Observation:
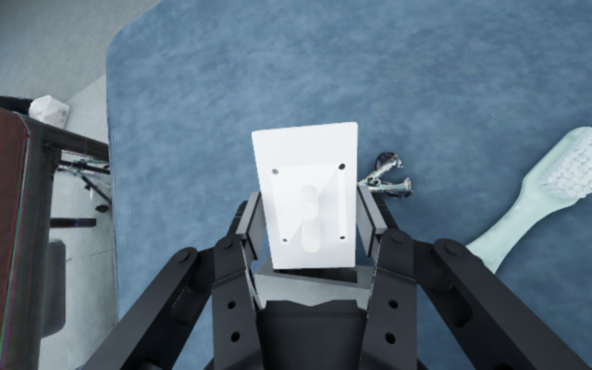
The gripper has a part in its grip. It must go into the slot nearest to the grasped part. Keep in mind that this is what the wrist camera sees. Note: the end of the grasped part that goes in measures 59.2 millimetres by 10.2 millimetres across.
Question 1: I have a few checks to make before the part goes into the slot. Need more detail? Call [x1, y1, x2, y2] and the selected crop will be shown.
[150, 40, 430, 320]
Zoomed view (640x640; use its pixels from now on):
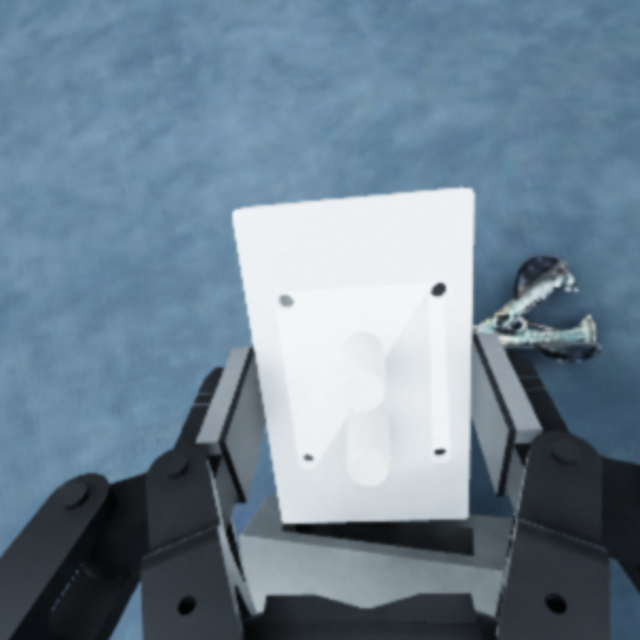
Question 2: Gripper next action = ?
Swing the part's back end 6° further from the camera, pivoting on its leading end. Roll it 12° clockwise, as seen from its back end. Move the part 3.8 mm nearer to the camera. Then slide it straight in.
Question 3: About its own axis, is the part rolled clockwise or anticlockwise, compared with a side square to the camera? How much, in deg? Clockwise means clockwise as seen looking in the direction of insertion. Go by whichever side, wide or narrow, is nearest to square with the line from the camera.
clockwise, 2°
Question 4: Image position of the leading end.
x=373, y=510
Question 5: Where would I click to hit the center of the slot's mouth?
x=374, y=529
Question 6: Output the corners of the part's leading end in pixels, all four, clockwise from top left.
x=287, y=502, x=461, y=496, x=468, y=519, x=282, y=524
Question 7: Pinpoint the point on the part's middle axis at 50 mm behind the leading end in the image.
x=363, y=372
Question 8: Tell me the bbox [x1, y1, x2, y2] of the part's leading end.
[282, 496, 468, 524]
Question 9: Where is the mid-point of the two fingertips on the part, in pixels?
x=363, y=370
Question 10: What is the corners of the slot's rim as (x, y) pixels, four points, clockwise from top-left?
x=293, y=508, x=473, y=528, x=474, y=556, x=280, y=530
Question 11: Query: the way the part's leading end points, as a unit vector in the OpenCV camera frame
[0.09, 0.94, 0.33]
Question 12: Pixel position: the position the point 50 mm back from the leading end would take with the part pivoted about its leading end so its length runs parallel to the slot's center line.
x=363, y=366
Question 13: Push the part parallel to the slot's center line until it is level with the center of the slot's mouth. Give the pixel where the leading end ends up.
x=374, y=521
